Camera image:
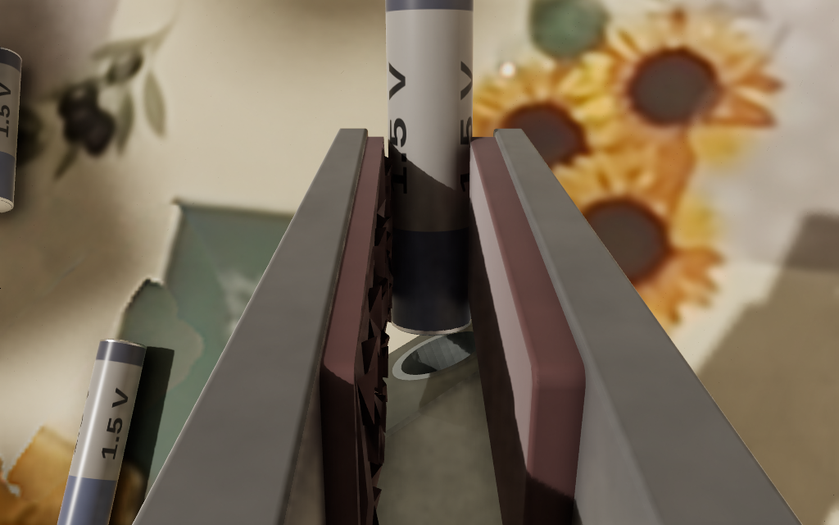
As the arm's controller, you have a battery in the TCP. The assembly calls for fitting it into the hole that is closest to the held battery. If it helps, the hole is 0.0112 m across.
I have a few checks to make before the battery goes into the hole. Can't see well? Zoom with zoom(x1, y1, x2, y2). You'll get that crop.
zoom(170, 50, 640, 520)
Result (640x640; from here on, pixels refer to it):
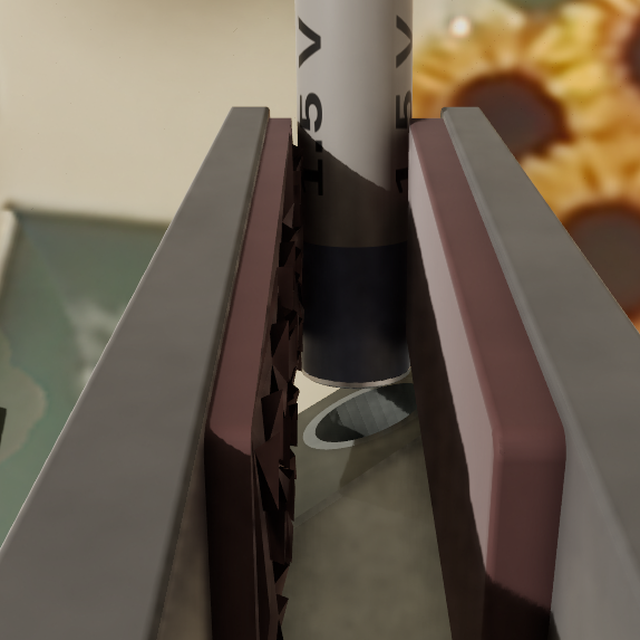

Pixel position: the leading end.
x=355, y=384

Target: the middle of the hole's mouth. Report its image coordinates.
x=370, y=411

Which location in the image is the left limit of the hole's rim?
x=315, y=434

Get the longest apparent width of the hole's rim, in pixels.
118

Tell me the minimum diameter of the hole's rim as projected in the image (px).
41

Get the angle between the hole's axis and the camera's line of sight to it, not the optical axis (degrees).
70

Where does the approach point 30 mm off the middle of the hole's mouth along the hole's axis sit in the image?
x=249, y=115

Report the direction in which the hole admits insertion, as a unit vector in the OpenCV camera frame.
[0.36, 0.90, 0.24]

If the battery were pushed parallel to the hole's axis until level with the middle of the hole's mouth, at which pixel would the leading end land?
x=367, y=413

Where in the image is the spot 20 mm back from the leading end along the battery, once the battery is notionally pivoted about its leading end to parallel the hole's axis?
x=275, y=187

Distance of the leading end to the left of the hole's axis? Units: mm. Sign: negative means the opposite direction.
0

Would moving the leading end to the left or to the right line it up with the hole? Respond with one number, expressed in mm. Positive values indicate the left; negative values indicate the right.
0

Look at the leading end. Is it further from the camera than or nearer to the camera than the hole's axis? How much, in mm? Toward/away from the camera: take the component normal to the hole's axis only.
0 mm

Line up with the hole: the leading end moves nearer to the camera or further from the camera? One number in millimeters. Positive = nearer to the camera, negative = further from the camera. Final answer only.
0

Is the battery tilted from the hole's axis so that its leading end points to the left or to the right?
left

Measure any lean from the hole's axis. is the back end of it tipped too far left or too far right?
right
